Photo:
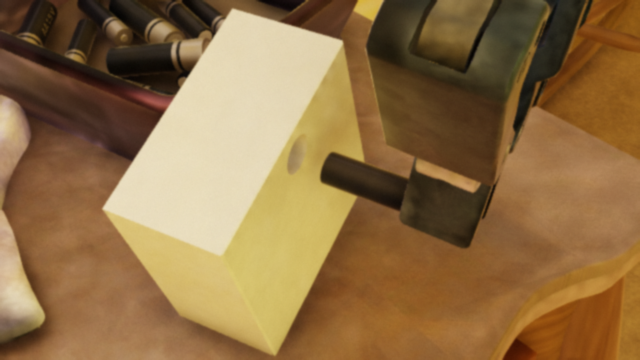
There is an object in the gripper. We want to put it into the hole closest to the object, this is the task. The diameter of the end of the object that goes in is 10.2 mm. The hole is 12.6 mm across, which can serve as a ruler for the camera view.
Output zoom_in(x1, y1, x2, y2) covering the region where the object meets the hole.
zoom_in(230, 60, 430, 260)
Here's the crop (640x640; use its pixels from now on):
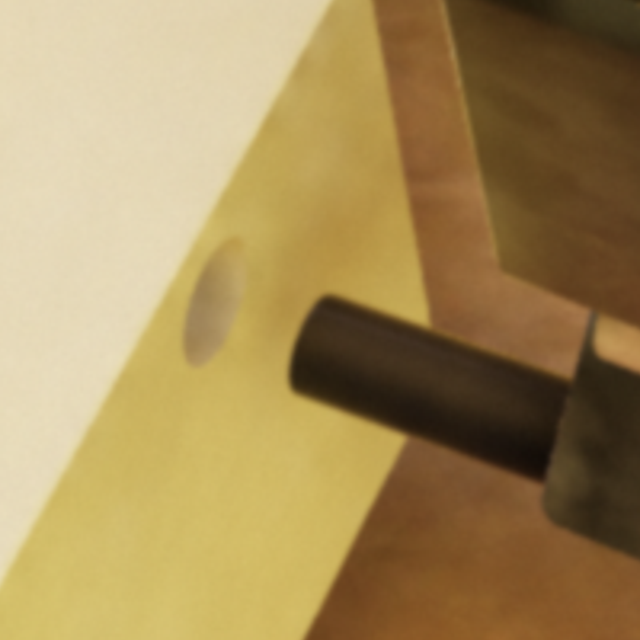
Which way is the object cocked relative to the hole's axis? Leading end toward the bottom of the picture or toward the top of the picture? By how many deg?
1 degree up
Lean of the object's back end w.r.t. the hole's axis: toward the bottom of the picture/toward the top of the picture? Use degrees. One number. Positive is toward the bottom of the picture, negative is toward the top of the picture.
1
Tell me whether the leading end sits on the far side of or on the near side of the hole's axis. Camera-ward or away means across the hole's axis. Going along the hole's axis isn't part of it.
far side
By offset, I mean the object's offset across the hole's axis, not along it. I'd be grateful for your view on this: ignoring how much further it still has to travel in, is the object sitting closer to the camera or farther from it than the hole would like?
farther
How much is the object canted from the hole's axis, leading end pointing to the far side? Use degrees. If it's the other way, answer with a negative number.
-2
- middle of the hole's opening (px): (215, 302)
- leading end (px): (308, 342)
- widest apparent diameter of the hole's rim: 136 px
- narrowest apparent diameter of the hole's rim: 49 px
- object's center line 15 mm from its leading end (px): (456, 395)
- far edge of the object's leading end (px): (323, 347)
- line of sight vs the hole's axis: 69 degrees
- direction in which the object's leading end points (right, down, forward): [-0.90, -0.33, 0.29]
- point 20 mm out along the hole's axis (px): (412, 370)
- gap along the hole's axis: 7.8 mm
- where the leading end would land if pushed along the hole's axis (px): (234, 316)
